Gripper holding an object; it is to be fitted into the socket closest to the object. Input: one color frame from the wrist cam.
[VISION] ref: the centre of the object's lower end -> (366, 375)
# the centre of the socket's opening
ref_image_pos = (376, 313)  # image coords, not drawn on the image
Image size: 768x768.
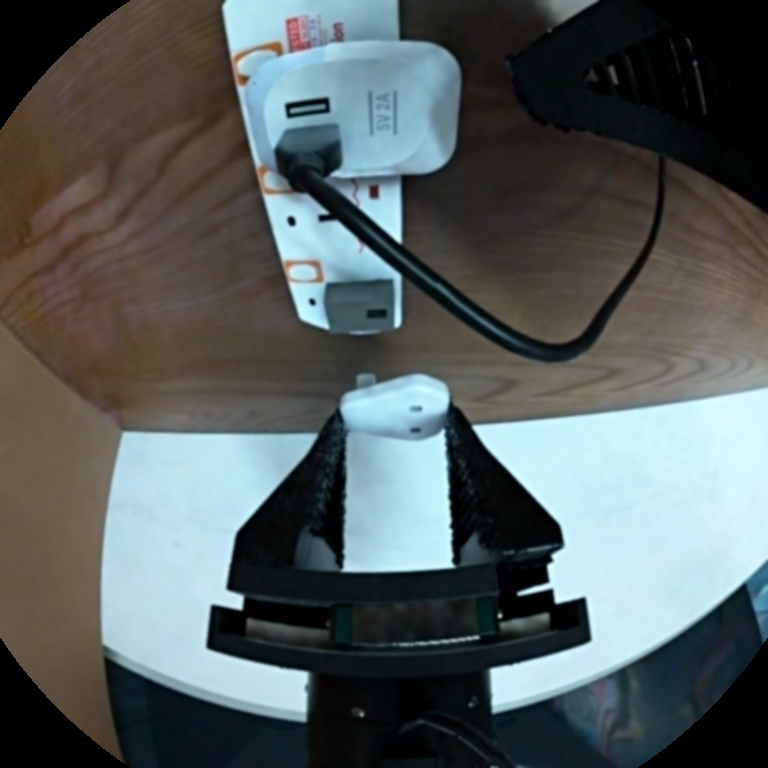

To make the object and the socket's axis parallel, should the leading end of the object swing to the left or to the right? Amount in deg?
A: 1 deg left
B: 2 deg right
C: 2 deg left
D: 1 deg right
C

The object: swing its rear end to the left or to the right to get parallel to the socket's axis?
right

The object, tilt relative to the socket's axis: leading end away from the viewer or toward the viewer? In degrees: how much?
3 deg away

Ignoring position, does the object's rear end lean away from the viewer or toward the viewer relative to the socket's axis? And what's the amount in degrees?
3 deg toward

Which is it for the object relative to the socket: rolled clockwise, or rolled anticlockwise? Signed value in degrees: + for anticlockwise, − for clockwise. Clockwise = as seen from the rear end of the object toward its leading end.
3

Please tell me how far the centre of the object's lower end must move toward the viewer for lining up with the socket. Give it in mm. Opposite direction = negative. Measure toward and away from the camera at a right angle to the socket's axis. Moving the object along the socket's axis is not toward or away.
7.2

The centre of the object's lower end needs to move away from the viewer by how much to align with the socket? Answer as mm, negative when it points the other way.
-7.2

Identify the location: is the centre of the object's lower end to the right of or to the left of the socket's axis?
left

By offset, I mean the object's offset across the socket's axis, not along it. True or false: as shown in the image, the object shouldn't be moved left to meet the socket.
True

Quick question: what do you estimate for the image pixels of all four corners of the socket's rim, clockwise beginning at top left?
(365, 309), (386, 308), (387, 318), (366, 318)

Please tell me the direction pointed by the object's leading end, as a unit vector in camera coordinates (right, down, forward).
[0.00, -0.82, 0.58]

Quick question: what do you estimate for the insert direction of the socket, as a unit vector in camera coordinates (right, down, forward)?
[-0.03, -0.84, 0.54]

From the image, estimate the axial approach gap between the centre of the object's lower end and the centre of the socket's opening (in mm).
33.8

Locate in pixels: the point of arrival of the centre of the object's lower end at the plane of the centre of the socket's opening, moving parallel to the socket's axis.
(366, 323)
